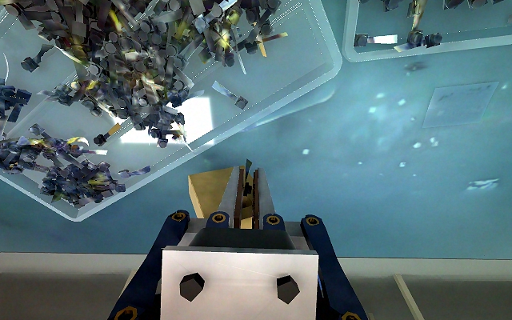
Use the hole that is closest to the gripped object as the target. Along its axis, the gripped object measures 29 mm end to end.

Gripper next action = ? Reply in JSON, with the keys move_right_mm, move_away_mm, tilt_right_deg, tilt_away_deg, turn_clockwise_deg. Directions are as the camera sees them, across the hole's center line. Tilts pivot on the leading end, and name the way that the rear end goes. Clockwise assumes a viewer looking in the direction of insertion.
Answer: {"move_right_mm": -1.5, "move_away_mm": 0.9, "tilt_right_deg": -1, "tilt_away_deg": -3, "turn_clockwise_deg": 0}

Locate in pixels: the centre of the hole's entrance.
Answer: (243, 201)

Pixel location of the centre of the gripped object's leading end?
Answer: (246, 193)

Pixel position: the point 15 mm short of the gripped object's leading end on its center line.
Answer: (249, 177)

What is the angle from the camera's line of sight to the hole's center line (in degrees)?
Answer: 45

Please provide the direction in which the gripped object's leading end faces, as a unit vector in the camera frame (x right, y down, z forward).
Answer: [-0.15, 0.84, 0.52]

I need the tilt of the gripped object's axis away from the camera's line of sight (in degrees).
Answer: 50

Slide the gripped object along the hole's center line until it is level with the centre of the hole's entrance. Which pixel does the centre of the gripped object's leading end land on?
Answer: (245, 202)

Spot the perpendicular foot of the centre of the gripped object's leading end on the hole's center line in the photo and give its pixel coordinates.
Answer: (245, 192)
